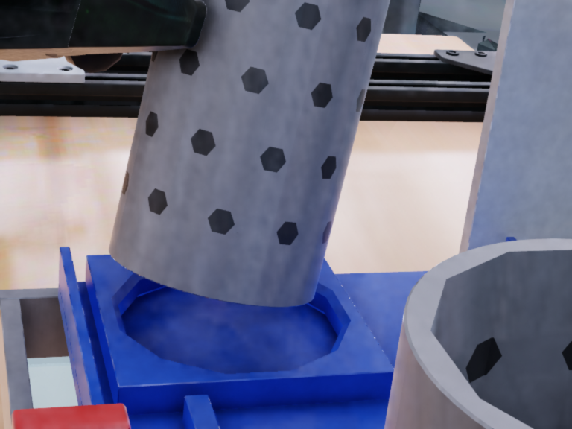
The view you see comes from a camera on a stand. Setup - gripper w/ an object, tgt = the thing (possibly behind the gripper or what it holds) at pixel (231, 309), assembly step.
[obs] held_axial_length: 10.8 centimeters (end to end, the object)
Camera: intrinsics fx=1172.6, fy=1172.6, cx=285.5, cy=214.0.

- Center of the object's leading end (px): (212, 271)
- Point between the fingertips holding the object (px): (294, 48)
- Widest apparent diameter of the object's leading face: 211 px
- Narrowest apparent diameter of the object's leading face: 50 px
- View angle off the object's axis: 76°
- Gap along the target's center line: 13.5 mm
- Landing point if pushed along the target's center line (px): (208, 313)
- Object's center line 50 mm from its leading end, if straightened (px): (227, 100)

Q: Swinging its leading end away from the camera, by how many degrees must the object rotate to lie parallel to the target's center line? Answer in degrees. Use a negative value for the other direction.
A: 14

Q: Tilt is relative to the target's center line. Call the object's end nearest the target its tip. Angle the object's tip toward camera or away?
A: away

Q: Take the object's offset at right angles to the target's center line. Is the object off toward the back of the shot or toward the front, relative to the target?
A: Toward the front

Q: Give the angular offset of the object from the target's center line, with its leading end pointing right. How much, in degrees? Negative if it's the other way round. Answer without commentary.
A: -8

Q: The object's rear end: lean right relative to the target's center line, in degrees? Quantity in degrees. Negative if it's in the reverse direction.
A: 8
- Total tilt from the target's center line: 16°
